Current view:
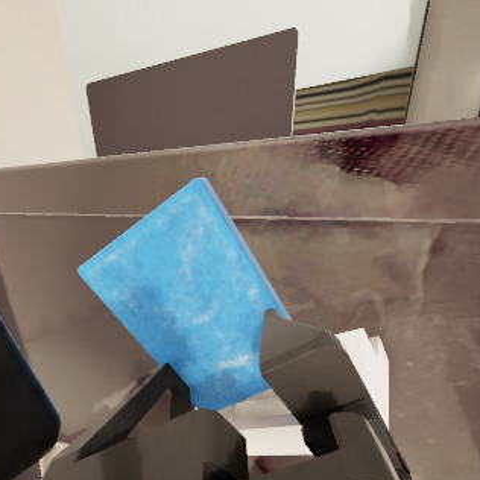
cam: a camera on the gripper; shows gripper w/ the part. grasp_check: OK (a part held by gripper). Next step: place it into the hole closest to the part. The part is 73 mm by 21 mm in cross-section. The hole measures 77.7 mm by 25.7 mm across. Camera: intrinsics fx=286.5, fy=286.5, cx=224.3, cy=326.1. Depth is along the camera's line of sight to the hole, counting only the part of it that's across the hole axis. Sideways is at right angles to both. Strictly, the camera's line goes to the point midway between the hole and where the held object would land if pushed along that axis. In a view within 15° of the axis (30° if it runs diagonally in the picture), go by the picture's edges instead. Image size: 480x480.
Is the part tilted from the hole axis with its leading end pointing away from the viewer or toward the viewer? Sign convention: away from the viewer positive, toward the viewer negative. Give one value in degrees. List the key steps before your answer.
If it were straight, the part would be seen about 52° from end-on
It's seen about 56° from end-on
Its rear end leans 56 - 52 = 4° away from the viewer, so its leading end points toward the viewer
So: -4

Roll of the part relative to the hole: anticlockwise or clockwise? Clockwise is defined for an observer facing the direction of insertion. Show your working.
Across its leading end, its midline runs from (207, 406) to (313, 359)
Matched to the hole, that would run from (211, 393) to (313, 372)
So it's rolled about 18° anticlockwise
So: anticlockwise

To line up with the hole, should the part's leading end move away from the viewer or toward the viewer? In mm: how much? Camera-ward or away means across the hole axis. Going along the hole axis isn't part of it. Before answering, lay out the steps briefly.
Leading end at (256, 384), hole at (267, 398)
Gap along the axis ≈ 15.7 mm
Pushed straight in, it lands at (269, 400)
Its miss has a component of 2.6 px toward the viewer
Scale that way ≈ 1.12 px/mm
Offset = 2.6 / 1.12 = 2.3 mm
So: away, 2.3 mm
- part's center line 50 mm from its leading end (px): (209, 320)
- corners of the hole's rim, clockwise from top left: (224, 390), (329, 372), (327, 409), (213, 421)
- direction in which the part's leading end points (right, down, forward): [0.54, 0.76, 0.36]
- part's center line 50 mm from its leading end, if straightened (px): (208, 324)
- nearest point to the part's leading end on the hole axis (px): (254, 382)
